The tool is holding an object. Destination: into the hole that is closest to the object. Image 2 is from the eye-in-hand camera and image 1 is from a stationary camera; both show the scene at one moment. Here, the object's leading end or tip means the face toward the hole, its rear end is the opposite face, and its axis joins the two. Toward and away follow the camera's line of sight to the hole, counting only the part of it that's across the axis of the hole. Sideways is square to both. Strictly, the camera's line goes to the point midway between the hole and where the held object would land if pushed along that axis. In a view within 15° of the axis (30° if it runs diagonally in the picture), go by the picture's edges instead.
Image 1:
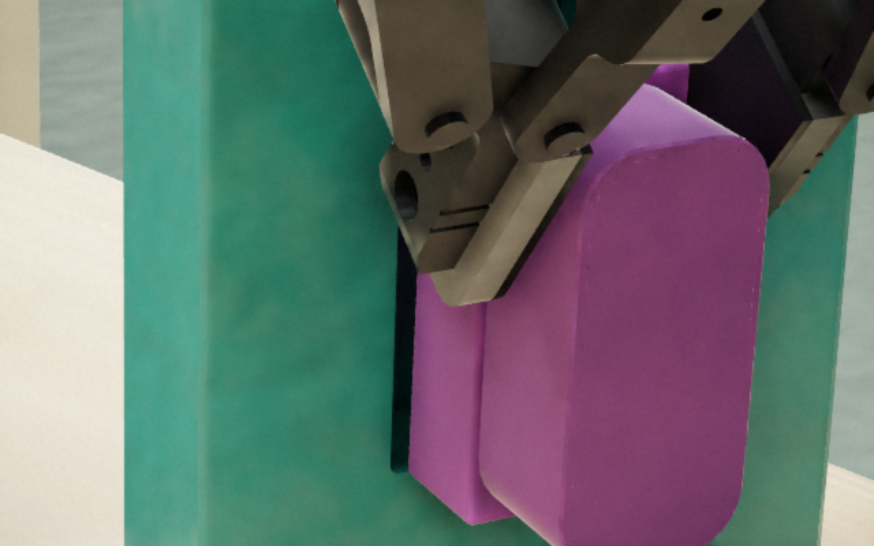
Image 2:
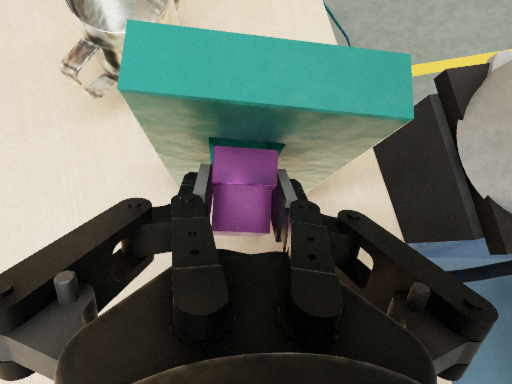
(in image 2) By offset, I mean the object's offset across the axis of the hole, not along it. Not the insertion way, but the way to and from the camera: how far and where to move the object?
3 mm closer to the camera

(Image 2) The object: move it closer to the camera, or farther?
Closer

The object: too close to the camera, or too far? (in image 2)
Too far
